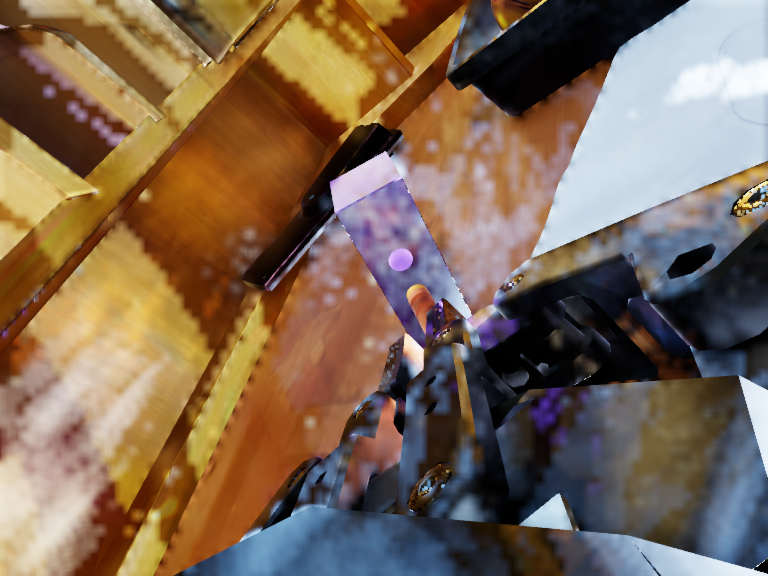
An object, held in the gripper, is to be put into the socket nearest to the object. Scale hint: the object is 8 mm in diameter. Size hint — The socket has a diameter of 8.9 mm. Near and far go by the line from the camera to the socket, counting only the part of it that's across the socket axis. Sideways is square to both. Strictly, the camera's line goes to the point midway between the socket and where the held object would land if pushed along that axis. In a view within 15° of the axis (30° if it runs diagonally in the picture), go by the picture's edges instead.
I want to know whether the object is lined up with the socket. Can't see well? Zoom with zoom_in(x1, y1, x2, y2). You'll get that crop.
zoom_in(360, 220, 460, 320)
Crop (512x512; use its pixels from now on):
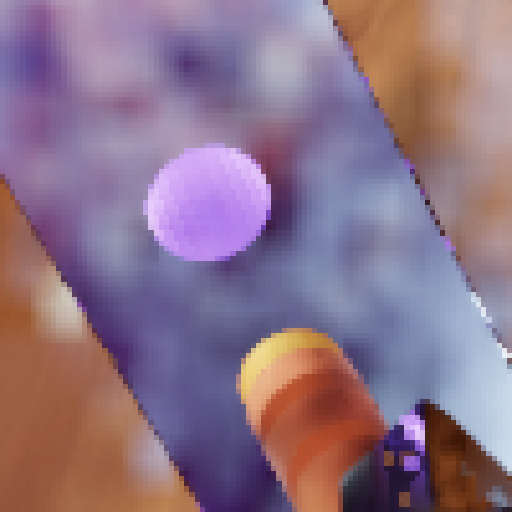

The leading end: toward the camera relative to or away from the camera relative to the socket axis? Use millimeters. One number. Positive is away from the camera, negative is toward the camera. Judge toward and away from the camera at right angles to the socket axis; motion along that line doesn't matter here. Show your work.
Leading end at x=290, y=373, socket at x=208, y=204
Gap along the axis ≈ 13.6 mm
Pushed straight in, it lands at x=254, y=288
Its miss has a component of 94.8 px away from the camera
Scale that way ≈ 12.36 px/mm
Offset = 94.8 / 12.36 = 7.7 mm
Answer: +7.7

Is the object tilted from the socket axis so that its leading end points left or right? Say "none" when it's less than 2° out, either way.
left

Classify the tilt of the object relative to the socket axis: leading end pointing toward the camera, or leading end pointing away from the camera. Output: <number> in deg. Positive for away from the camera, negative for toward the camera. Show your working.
Leading end at x=290, y=373
10 mm back along its center line: x=335, y=454
If it were straight, that would be at x=319, y=444
The difference has a component of 16.4 px away from the camera
At about 13.06 px/mm, that's 16.4 / 13.06 = 1.3 mm
Its back end leans asin(1.3 / 10) = 7° that way, so its leading end points toward the camera
Answer: -7
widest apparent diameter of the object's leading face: 111 px
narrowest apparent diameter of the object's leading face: 88 px
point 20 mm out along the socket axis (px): x=259, y=329
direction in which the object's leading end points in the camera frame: [-0.24, -0.52, 0.82]
